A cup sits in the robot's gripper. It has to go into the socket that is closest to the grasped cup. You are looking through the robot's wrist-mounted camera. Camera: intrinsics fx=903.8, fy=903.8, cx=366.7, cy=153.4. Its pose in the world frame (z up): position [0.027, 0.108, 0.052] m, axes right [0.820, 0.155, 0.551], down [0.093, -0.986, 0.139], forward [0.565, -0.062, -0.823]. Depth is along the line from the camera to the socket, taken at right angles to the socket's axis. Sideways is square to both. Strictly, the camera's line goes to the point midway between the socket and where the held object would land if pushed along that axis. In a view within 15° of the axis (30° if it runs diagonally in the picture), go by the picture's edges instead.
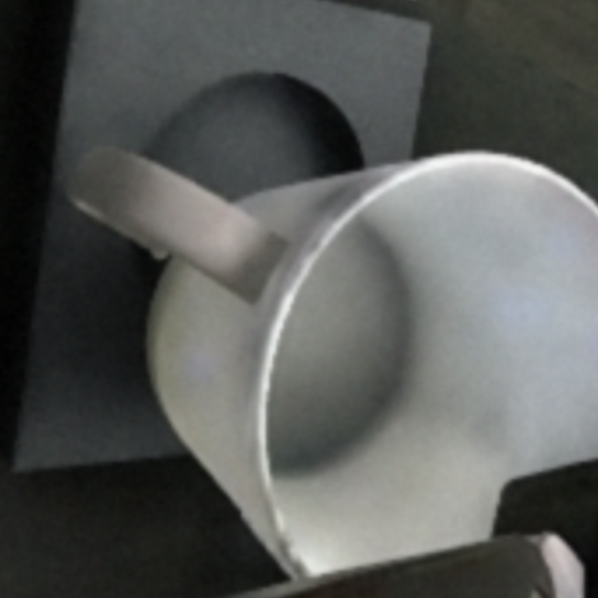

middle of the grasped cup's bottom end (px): x=281, y=328
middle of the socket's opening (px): x=256, y=204
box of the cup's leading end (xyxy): [145, 191, 399, 468]
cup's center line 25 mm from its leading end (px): x=326, y=342
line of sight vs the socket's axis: 29 degrees
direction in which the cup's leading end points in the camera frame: [-0.46, 0.05, 0.89]
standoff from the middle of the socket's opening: 22 mm
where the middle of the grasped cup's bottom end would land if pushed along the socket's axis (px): x=239, y=302
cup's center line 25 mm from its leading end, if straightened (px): x=337, y=363
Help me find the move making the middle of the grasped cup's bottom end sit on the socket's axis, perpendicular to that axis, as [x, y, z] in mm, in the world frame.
[0.5, 25.4, 0.0]
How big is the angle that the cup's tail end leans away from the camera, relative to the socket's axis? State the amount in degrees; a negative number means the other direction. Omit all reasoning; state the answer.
-11
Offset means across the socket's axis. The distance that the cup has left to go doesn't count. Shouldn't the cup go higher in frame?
Yes
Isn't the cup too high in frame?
No
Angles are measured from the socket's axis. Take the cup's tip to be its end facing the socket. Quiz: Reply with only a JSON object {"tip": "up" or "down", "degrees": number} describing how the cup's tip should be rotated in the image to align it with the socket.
{"tip": "up", "degrees": 7}
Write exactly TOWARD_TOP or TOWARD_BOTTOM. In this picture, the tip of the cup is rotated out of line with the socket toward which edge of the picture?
TOWARD_BOTTOM
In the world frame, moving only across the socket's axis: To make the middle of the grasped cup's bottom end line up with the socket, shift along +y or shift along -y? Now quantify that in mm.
25 mm +y
